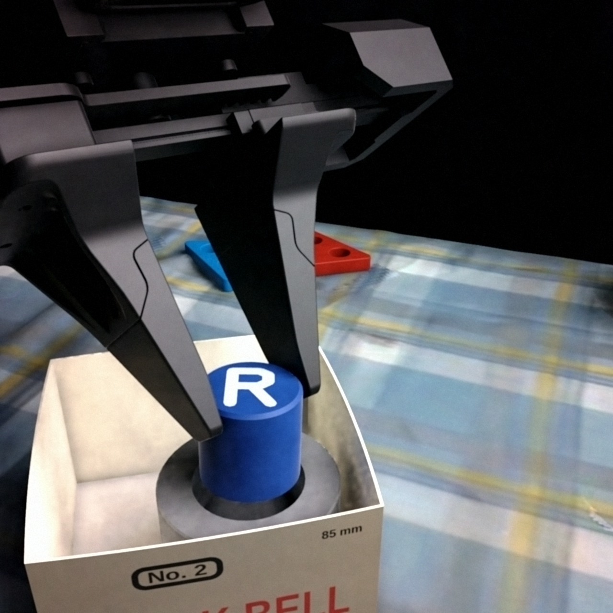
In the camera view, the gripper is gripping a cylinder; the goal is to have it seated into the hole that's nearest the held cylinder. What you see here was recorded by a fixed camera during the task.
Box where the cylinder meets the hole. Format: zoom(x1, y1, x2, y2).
zoom(130, 330, 370, 570)
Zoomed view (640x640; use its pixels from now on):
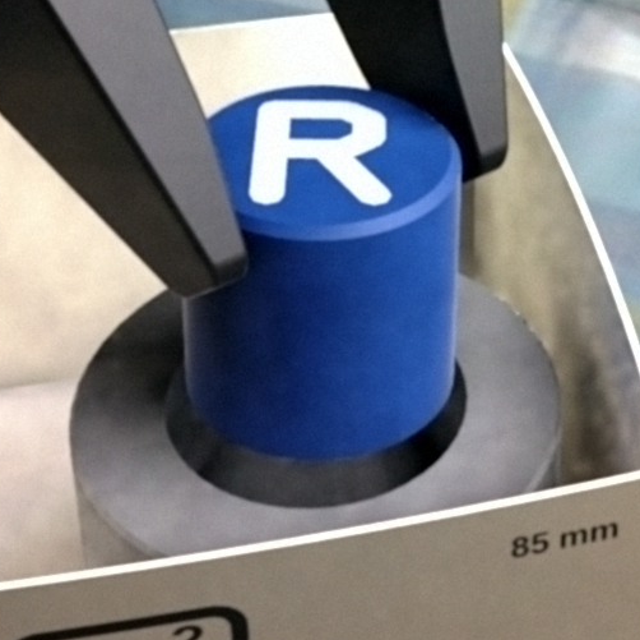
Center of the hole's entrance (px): [316, 398]
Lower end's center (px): [320, 378]
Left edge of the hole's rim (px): [164, 408]
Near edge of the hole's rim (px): [321, 510]
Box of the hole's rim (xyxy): [164, 300, 466, 508]
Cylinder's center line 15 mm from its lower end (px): [320, 263]
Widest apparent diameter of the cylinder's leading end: 266 px
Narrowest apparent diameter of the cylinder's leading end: 168 px
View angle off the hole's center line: 47°
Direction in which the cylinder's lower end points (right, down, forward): [-0.03, 0.89, 0.45]
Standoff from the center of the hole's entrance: 2.7 mm
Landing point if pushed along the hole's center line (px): [321, 397]
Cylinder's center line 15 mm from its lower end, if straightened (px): [315, 267]

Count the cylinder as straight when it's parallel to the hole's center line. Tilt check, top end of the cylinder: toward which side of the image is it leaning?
Right

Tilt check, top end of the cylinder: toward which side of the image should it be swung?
Left

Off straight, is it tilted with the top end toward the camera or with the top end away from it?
Top away

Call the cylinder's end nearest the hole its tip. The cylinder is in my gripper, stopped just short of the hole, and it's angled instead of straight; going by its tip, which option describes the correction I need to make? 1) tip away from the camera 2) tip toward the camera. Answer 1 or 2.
1
